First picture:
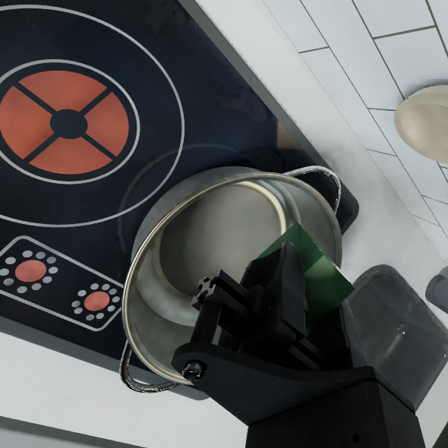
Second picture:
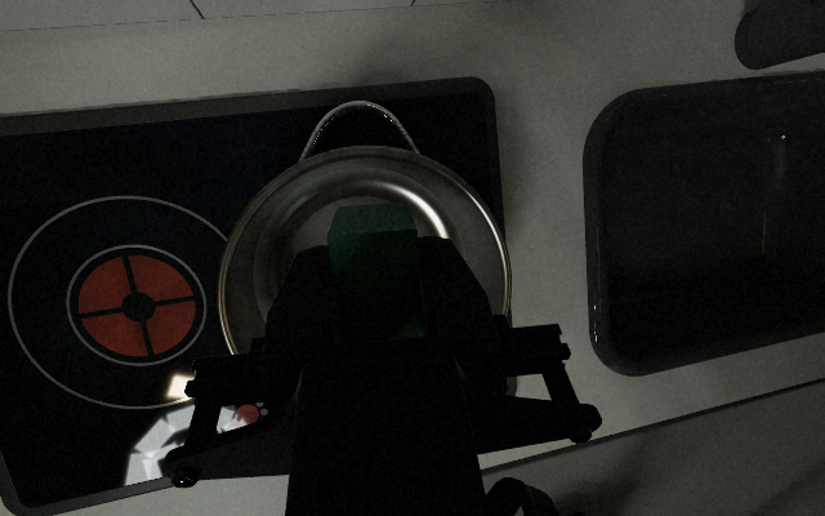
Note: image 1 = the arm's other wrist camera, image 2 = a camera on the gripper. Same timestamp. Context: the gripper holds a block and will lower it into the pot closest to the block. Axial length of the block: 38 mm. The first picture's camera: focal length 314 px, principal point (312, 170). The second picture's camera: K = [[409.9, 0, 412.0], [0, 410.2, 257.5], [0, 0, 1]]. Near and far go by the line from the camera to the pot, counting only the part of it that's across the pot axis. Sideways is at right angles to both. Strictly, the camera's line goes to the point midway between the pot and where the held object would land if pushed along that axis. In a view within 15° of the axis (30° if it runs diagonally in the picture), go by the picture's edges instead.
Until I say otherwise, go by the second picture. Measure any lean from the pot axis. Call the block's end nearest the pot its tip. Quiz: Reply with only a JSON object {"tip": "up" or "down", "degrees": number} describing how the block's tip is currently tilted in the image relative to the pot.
{"tip": "up", "degrees": 9.5}

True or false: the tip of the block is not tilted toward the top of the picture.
False

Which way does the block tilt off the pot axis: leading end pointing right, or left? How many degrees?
right, 6.5°

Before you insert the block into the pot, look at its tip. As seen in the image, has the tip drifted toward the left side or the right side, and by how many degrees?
The right side, 6.5 degrees

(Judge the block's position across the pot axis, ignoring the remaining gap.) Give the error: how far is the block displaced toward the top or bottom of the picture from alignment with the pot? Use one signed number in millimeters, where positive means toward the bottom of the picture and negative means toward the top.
-20.9 mm
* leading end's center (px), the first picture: (286, 259)
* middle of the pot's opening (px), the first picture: (252, 281)
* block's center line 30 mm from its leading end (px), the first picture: (304, 291)
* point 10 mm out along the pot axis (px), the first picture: (260, 291)
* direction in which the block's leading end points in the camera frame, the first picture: [-0.35, -0.23, 0.91]
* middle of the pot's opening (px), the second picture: (375, 297)
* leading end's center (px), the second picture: (376, 249)
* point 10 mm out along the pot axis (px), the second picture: (378, 304)
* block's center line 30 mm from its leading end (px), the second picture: (377, 279)
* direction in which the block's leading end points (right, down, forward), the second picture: [-0.09, -0.34, 0.94]
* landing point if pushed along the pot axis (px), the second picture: (374, 247)
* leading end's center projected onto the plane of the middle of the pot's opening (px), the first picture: (281, 254)
